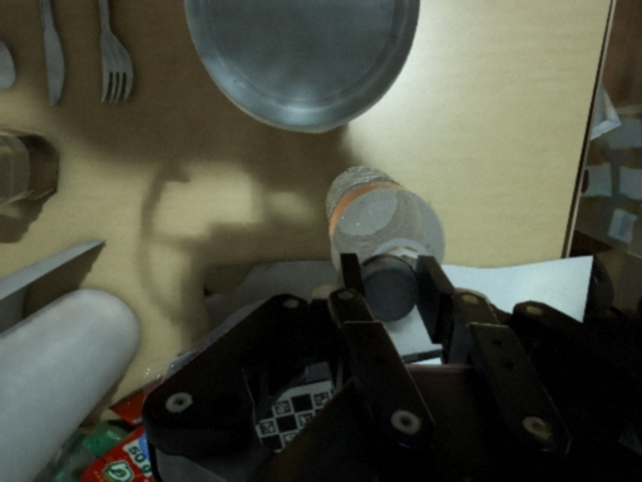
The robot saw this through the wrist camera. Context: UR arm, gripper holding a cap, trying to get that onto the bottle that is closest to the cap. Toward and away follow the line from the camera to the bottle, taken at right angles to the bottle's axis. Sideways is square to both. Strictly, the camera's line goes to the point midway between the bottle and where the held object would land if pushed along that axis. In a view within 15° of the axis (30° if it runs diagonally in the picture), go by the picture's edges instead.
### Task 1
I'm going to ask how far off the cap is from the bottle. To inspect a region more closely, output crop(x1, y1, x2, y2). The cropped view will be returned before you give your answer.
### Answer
crop(330, 190, 490, 350)
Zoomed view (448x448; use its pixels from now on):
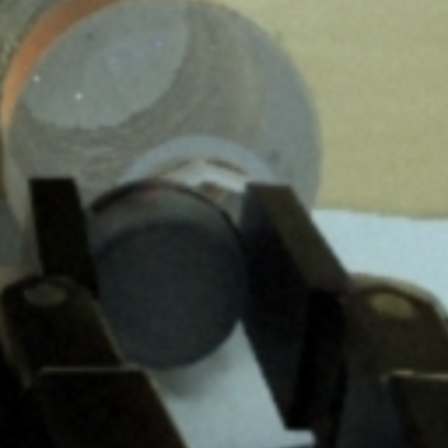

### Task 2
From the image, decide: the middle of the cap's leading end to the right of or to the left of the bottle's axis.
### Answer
Left

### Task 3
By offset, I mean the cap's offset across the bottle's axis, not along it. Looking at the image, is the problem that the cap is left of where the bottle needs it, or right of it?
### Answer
It's left of it.
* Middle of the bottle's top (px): (207, 244)
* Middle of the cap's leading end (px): (151, 267)
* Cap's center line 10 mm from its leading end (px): (162, 292)
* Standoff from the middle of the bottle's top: 0.39 cm
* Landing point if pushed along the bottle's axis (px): (148, 258)
